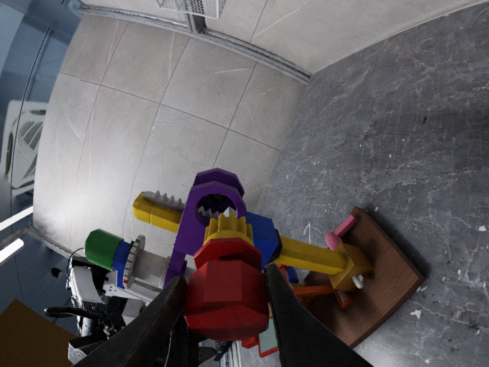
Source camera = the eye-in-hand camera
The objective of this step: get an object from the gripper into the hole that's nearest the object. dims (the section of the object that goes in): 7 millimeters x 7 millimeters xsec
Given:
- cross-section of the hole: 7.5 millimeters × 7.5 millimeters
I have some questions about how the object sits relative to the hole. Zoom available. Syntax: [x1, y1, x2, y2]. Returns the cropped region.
[170, 150, 270, 250]
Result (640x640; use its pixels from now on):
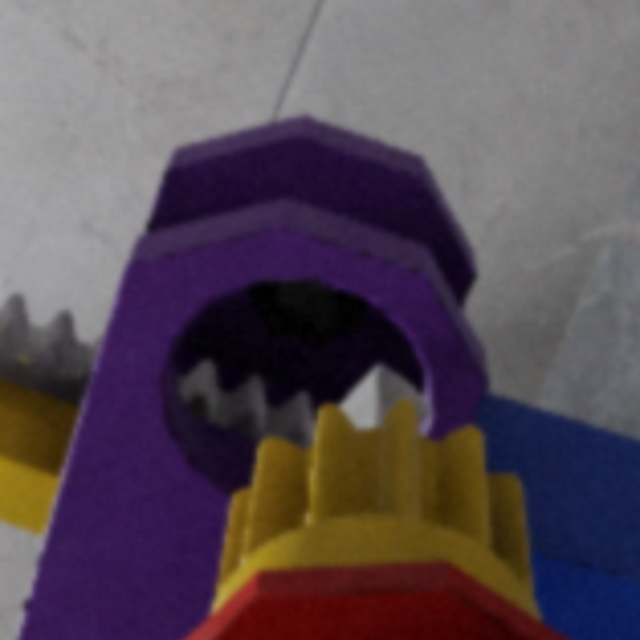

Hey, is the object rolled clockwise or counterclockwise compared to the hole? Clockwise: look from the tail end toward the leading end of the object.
Clockwise

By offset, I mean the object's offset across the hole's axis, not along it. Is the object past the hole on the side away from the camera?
No

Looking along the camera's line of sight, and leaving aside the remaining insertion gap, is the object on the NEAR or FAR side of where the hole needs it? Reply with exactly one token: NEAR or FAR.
NEAR

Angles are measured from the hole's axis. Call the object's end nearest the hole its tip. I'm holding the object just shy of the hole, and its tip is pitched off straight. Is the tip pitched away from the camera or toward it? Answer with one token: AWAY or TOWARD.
TOWARD

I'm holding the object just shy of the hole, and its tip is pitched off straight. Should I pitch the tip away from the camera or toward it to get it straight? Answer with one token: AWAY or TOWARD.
AWAY

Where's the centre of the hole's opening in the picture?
(309, 289)

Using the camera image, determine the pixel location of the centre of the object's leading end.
(383, 387)

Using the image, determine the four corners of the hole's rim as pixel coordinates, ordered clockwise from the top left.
(291, 253), (348, 273), (327, 324), (271, 304)

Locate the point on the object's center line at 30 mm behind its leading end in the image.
(377, 570)

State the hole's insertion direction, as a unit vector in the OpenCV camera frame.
[-0.06, -0.39, 0.92]

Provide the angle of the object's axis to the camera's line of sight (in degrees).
32°

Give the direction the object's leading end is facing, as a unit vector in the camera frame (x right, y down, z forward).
[-0.04, -0.43, 0.90]

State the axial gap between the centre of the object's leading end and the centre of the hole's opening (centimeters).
3.23 cm

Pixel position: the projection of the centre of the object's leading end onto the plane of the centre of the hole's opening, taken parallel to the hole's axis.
(383, 258)
